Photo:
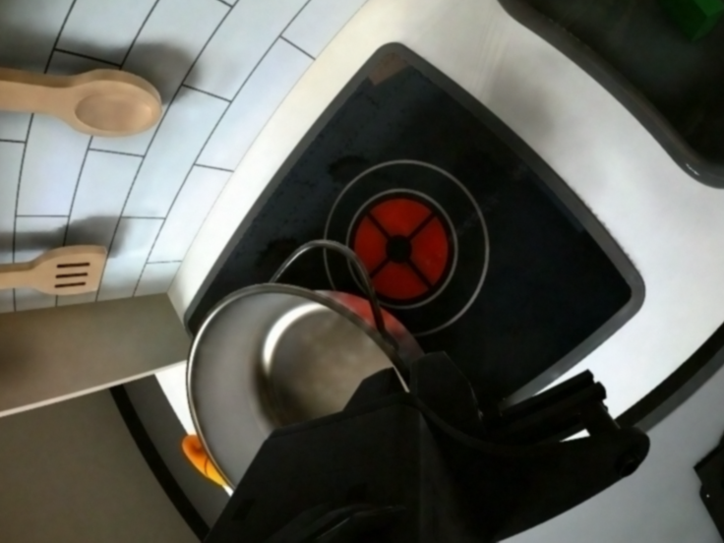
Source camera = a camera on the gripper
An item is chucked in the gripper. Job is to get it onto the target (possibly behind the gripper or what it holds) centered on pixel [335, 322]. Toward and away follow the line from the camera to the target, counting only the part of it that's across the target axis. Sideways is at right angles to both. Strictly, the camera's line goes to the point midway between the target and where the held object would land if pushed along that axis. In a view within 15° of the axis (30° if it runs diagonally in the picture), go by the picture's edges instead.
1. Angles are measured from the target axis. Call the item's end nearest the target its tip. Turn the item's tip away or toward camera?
toward

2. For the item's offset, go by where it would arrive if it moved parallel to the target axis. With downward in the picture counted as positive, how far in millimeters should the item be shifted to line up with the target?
-34 mm

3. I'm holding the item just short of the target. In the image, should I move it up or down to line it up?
up

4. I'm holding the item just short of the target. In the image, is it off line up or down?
down
